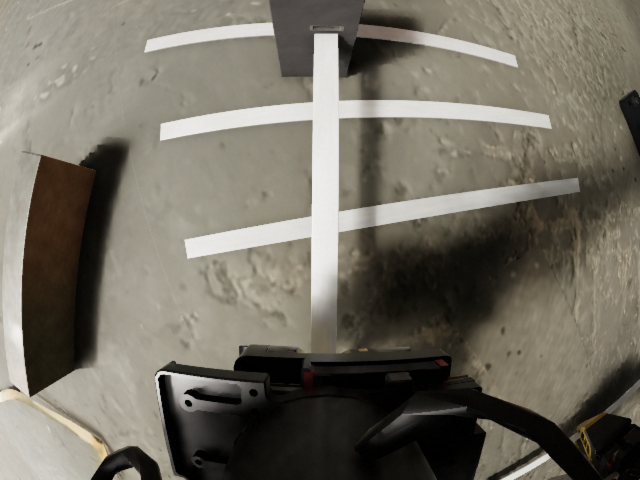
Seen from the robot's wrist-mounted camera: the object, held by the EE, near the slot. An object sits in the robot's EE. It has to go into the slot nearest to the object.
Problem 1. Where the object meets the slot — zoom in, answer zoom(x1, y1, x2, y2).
zoom(270, 0, 370, 100)
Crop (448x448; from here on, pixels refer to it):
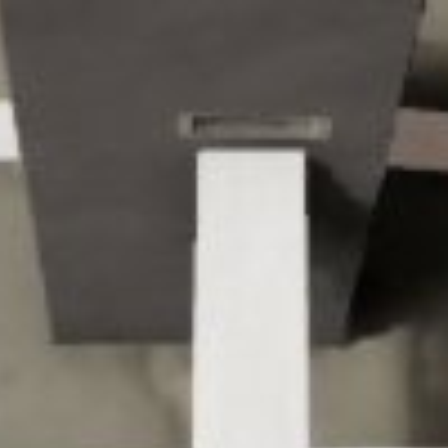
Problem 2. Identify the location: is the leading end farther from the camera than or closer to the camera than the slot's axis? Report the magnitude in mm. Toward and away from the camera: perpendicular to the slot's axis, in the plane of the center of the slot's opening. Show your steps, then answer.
Leading end at (251, 154), slot at (254, 126)
Gap along the axis ≈ 0.6 mm
Pushed straight in, it lands at (251, 151)
Its miss has a component of 24.8 px farther from the camera
Scale that way ≈ 4.38 px/mm
Offset = 24.8 / 4.38 = 5.7 mm
Final answer: 5.7 mm farther
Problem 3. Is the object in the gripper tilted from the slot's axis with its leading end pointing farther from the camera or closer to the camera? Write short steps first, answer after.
Leading end at (251, 154)
30 mm back along its center line: (251, 341)
If it were straight, that would be at (253, 335)
The difference has a component of 6.3 px farther from the camera
At about 3.8 px/mm, that's 6.3 / 3.8 = 1.7 mm
Its rear end leans asin(1.7 / 30) = 3° that way, so its leading end points closer to the camera
Final answer: Closer
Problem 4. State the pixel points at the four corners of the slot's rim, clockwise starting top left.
(191, 116), (318, 120), (315, 138), (191, 134)
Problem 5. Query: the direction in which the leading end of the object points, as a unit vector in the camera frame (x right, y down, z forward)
[0.01, -1.00, -0.08]
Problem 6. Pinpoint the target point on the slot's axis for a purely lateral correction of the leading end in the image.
(254, 130)
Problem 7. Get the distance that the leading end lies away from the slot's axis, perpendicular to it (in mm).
5.7
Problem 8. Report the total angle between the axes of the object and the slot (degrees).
3
